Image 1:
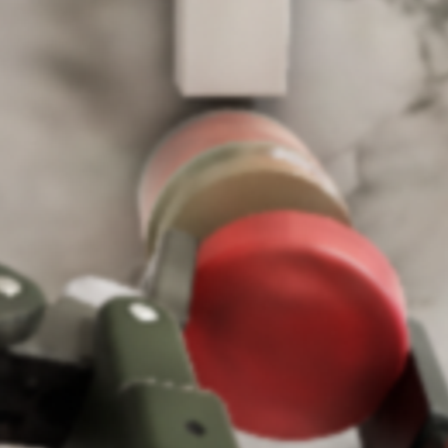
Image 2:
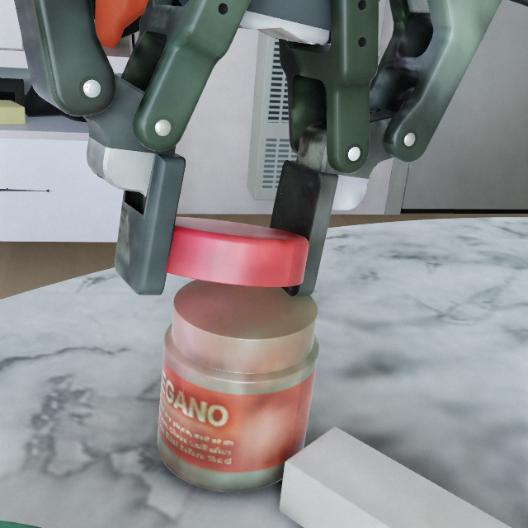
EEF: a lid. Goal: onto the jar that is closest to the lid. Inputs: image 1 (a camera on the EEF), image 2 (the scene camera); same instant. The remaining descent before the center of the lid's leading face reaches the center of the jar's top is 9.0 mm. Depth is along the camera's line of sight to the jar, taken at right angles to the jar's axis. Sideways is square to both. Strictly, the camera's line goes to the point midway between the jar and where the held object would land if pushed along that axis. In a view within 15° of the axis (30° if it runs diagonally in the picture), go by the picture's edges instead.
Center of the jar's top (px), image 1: [261, 269]
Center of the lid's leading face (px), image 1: [290, 312]
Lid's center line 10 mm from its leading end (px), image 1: [288, 343]
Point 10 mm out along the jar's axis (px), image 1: [272, 289]
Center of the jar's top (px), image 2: [246, 302]
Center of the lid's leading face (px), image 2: [224, 270]
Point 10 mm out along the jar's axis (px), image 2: [248, 270]
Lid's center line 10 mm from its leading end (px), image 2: [229, 236]
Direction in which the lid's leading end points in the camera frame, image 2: [-0.14, 0.98, 0.13]
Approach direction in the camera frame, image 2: [-0.08, 0.91, 0.41]
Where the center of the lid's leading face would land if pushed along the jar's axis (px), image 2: [222, 299]
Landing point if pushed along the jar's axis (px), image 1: [279, 293]
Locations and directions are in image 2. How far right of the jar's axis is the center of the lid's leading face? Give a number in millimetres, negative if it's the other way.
-6.8
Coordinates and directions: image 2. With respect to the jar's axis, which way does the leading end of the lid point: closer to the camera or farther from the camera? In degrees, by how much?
16.3 degrees closer
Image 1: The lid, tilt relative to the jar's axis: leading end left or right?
Right
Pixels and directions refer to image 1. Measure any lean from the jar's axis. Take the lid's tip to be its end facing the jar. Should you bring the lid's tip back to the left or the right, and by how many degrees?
The left, 16.6°
